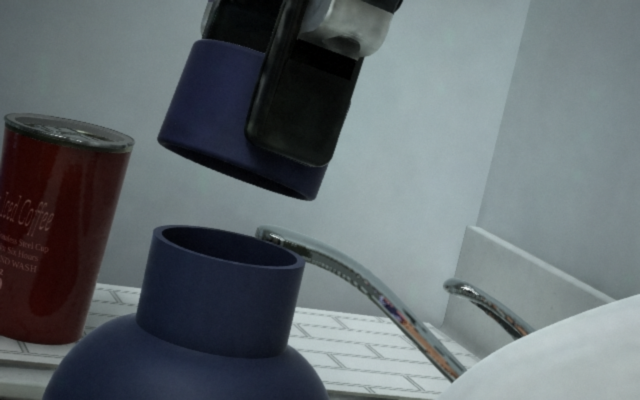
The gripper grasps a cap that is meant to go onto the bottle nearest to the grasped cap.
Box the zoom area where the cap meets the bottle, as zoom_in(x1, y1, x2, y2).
zoom_in(90, 60, 340, 310)
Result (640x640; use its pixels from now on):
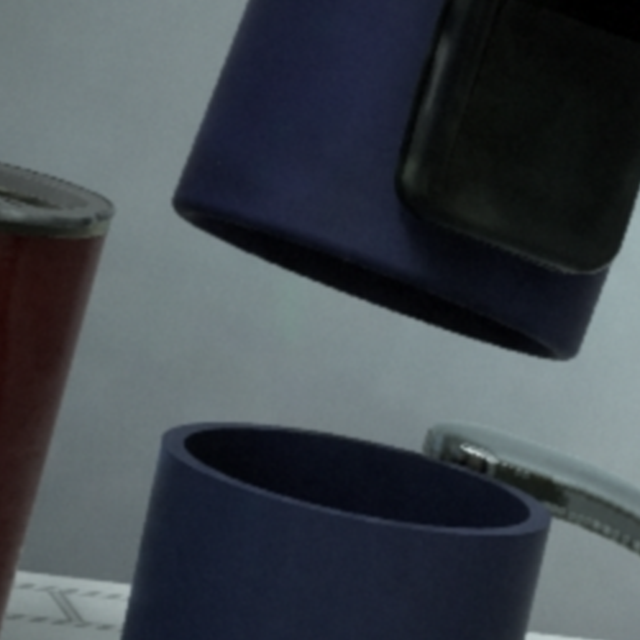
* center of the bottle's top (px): [358, 476]
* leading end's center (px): [371, 287]
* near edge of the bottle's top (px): [350, 518]
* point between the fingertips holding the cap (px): [392, 239]
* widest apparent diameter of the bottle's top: 399 px
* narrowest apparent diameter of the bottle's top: 79 px
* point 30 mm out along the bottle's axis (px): [426, 157]
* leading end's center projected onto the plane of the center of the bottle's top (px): [342, 424]
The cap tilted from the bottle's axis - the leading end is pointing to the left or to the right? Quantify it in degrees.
9° left
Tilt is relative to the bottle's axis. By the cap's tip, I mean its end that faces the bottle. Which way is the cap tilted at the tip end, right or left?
Left
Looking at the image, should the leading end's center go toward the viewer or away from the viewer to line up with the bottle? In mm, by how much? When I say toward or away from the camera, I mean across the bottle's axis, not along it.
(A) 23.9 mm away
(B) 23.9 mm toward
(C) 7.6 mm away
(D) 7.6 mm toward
B
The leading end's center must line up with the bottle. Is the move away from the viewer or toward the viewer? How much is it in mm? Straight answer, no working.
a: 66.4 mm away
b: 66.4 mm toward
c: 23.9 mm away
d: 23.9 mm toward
d
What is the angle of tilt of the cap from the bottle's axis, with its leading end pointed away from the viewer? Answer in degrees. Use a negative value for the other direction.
-13
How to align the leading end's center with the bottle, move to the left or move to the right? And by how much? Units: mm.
2.5 mm right
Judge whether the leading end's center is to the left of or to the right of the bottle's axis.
left
